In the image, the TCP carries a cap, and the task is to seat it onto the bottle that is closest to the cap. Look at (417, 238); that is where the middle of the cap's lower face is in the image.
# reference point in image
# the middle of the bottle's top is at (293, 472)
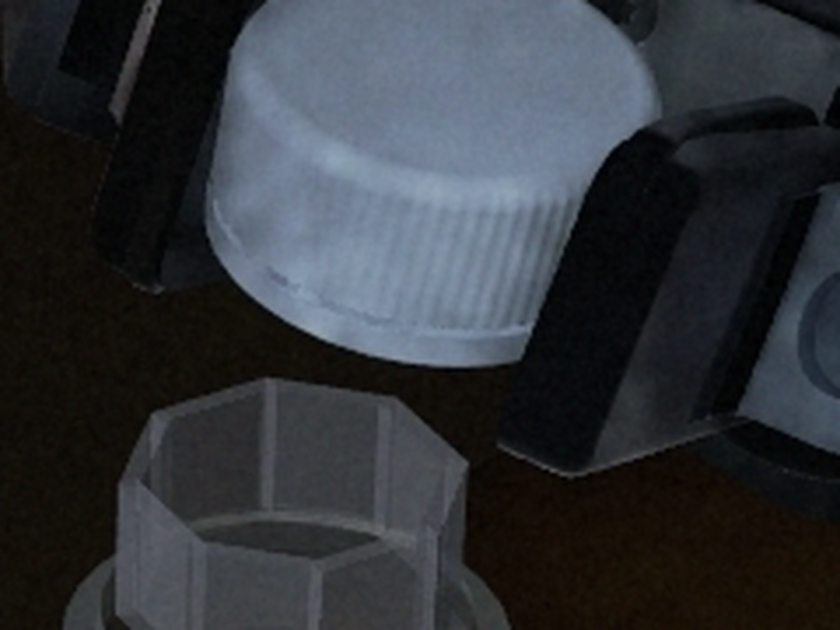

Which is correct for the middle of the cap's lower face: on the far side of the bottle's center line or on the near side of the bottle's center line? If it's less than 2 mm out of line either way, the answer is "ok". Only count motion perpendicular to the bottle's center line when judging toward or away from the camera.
far side
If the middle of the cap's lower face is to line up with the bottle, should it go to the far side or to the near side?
near side
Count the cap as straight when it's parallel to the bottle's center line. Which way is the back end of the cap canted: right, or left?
It's canted right.
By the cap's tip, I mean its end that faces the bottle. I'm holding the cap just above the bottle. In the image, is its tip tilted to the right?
No
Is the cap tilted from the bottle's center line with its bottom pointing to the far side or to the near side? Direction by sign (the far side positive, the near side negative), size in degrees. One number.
3.9
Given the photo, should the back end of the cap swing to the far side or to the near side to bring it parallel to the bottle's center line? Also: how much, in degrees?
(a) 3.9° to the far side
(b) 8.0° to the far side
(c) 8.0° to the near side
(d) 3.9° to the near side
a
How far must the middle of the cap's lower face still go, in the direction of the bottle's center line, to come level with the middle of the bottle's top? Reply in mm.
12.3 mm
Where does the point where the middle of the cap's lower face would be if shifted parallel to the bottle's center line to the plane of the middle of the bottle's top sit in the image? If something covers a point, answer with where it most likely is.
(409, 394)
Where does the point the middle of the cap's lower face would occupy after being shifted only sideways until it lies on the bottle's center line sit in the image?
(299, 314)
